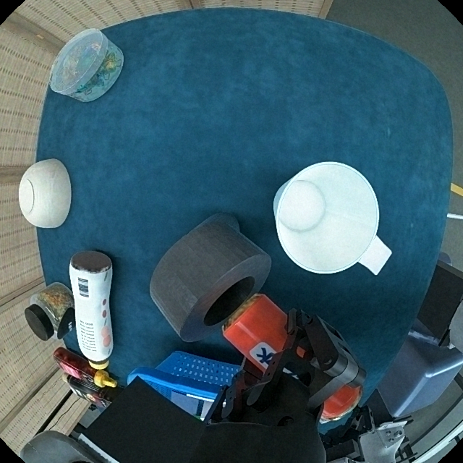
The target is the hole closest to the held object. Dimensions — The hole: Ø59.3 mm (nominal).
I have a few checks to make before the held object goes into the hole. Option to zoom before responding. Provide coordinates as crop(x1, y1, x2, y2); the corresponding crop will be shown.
crop(150, 220, 390, 460)
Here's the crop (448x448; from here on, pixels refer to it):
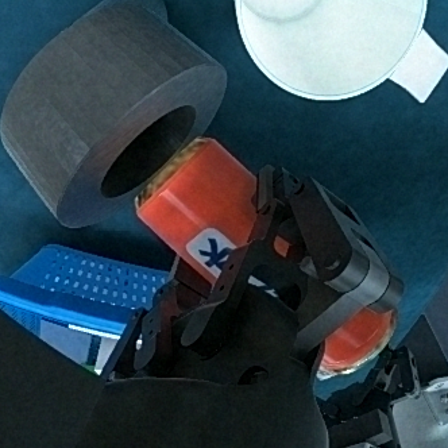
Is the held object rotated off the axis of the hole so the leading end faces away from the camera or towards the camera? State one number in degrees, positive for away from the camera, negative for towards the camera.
-13
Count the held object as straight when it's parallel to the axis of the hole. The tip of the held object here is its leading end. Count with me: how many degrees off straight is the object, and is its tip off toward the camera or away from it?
13 degrees, toward the camera.
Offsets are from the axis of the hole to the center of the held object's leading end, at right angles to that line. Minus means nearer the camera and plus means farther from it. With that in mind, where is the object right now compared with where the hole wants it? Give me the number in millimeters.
+19.4 mm
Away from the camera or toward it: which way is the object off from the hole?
away
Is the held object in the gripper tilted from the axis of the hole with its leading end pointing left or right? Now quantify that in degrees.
0°
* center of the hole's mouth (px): (150, 154)
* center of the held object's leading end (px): (166, 168)
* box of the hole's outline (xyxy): [100, 105, 196, 198]
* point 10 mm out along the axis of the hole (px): (165, 168)
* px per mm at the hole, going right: 2.1
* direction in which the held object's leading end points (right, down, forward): [-0.70, -0.64, 0.30]
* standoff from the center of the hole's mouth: 5.1 mm
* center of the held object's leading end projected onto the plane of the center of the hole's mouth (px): (159, 161)
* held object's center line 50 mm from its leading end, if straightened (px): (239, 236)
